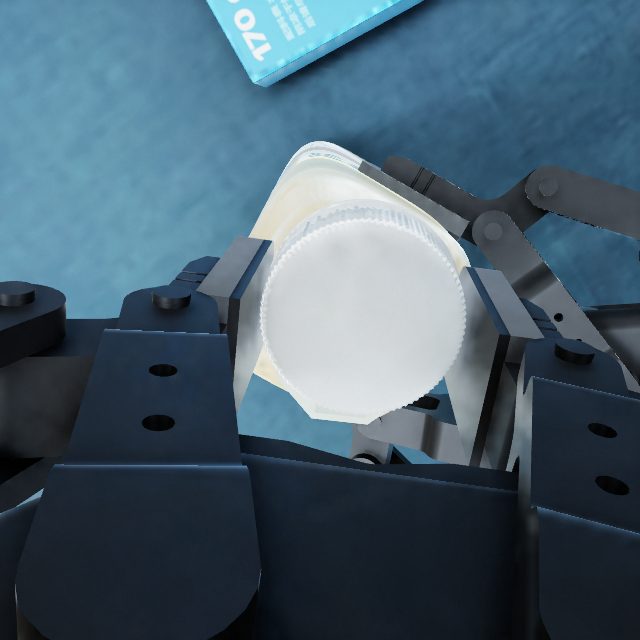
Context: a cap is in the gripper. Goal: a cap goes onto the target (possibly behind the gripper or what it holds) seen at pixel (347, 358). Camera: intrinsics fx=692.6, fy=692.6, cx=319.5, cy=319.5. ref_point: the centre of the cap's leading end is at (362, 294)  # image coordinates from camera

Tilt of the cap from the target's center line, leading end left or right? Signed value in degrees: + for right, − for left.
3
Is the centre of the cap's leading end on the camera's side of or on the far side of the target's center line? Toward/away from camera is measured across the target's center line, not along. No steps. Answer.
camera's side
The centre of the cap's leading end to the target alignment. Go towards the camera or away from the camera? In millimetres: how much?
14.6 mm away
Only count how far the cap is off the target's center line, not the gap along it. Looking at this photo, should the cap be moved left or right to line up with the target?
It should be moved left.
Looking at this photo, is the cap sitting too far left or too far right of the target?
It's sitting too far right.
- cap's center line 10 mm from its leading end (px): (362, 309)
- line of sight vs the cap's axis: 16 deg
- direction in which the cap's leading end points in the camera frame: [0.06, -0.30, 0.95]
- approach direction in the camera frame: [0.01, -0.30, 0.95]
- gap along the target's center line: 4.9 mm
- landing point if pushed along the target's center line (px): (361, 287)
